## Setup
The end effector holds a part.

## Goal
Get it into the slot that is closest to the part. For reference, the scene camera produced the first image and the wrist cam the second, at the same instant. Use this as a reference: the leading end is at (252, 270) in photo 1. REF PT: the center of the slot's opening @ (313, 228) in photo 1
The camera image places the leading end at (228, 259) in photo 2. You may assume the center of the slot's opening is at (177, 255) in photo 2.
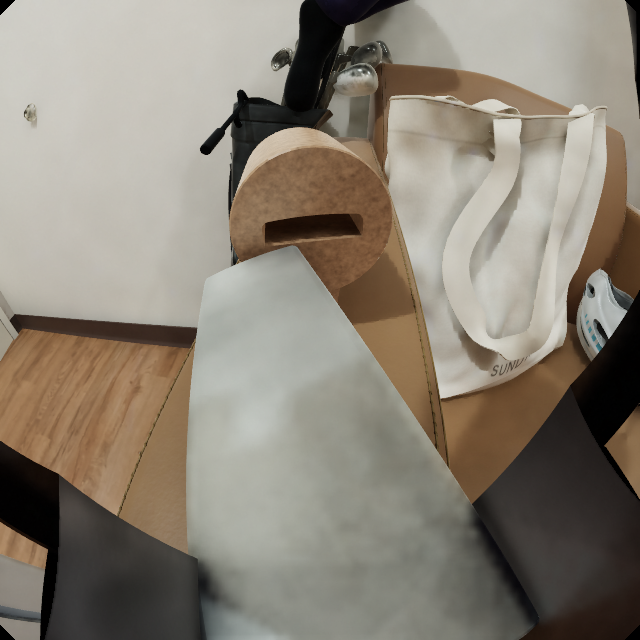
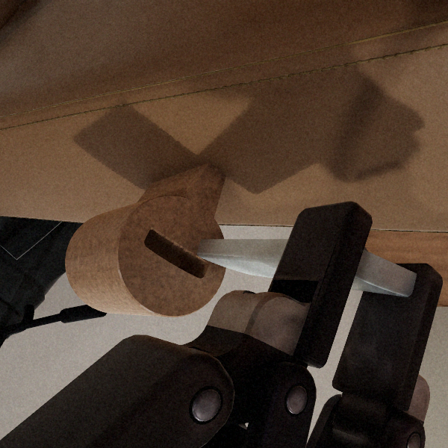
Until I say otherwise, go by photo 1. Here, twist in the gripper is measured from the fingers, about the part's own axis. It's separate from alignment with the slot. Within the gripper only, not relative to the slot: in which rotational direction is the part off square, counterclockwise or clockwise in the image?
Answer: Counterclockwise
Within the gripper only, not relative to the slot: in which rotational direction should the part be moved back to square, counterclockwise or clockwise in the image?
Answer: Clockwise
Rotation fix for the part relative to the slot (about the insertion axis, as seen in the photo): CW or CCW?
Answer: CW
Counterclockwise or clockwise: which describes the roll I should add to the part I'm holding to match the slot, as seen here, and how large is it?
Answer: Clockwise, 10°.
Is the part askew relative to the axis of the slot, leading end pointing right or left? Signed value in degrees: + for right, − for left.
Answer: -8
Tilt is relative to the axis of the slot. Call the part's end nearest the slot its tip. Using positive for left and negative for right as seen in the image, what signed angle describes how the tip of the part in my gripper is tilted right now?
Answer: 8°
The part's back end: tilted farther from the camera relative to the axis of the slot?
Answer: No
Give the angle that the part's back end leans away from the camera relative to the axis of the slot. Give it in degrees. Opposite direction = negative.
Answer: -11
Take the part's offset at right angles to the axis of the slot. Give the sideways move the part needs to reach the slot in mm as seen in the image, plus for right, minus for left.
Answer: +18.3 mm
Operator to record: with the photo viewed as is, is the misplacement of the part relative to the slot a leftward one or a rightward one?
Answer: Leftward
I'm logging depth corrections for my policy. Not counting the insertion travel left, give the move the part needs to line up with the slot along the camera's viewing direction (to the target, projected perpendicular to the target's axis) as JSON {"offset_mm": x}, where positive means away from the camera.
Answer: {"offset_mm": -8.7}
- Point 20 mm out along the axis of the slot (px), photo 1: (323, 263)
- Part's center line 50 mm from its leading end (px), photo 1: (280, 392)
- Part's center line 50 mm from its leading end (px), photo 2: (293, 264)
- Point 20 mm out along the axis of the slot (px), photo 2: (206, 251)
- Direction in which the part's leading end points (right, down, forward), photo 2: [-0.57, 0.00, 0.82]
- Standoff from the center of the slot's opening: 5.9 mm
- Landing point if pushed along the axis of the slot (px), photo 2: (220, 259)
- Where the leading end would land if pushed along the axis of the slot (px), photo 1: (253, 260)
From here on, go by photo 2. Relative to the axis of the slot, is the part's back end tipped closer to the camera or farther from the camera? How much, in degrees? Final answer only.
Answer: Closer, 13°
